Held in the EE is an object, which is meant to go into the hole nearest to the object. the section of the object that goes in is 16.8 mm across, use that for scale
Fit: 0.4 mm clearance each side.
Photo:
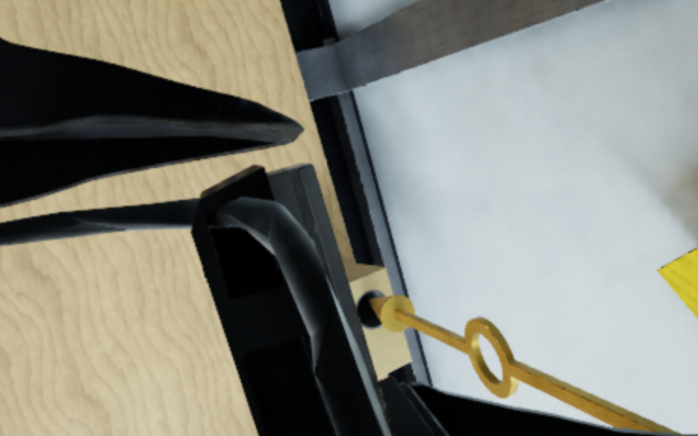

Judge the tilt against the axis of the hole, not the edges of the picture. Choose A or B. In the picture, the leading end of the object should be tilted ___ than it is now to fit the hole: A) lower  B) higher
A
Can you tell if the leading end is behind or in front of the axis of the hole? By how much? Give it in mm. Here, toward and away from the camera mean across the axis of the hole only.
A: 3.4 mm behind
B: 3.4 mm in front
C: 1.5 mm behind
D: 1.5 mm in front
B
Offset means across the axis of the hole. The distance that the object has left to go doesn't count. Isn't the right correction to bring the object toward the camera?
No
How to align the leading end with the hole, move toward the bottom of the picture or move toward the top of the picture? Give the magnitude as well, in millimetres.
3.9 mm down
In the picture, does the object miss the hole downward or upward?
It misses upward in the picture.
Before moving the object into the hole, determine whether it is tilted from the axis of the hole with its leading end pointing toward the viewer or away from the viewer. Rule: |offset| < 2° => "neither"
Away
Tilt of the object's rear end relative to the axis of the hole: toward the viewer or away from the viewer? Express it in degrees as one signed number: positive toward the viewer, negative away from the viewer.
8
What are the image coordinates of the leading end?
x=370, y=301
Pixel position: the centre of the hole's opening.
x=372, y=309
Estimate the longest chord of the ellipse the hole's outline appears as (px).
36
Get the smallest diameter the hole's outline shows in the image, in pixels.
31
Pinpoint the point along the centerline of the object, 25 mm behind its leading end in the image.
x=390, y=310
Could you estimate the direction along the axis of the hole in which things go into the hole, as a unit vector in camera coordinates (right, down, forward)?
[-0.49, 0.00, 0.87]
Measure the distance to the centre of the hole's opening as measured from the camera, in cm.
33.6 cm
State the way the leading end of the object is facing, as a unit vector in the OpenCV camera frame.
[-0.35, -0.05, 0.93]
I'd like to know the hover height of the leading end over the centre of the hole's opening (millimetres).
2.4
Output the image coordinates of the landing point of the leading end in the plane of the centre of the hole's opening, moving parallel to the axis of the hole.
x=368, y=300
